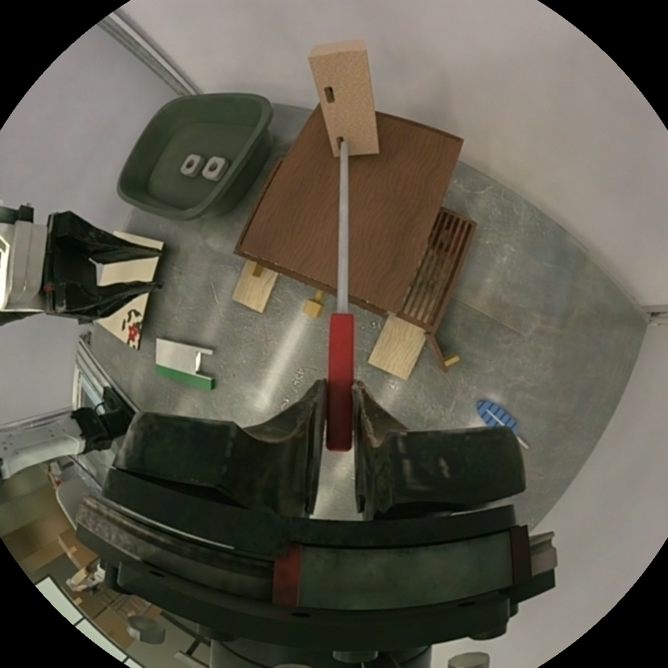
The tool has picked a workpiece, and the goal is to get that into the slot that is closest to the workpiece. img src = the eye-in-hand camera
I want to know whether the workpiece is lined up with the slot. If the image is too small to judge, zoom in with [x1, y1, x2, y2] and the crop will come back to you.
[290, 100, 390, 200]
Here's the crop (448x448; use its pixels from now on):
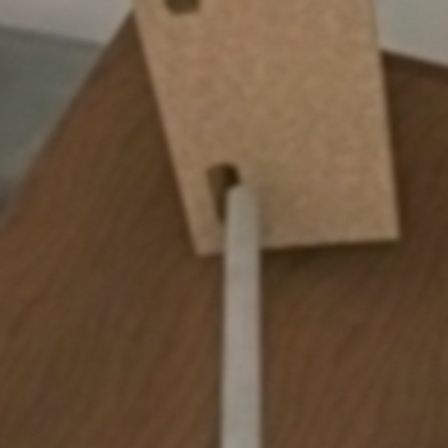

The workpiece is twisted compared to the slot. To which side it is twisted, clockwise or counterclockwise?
Clockwise

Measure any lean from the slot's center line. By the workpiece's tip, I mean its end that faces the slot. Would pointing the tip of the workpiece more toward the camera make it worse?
Yes

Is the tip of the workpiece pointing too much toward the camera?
Yes

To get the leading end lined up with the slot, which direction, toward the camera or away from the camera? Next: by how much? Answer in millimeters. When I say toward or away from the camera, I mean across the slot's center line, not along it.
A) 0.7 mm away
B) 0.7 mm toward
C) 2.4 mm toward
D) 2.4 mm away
D
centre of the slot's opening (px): (227, 194)
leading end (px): (243, 215)
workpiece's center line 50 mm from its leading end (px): (241, 365)
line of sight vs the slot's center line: 32°
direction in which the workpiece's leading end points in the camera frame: [0.03, -0.96, 0.27]
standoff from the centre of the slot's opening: 12.1 mm
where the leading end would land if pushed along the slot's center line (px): (244, 187)
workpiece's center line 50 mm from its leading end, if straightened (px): (234, 359)
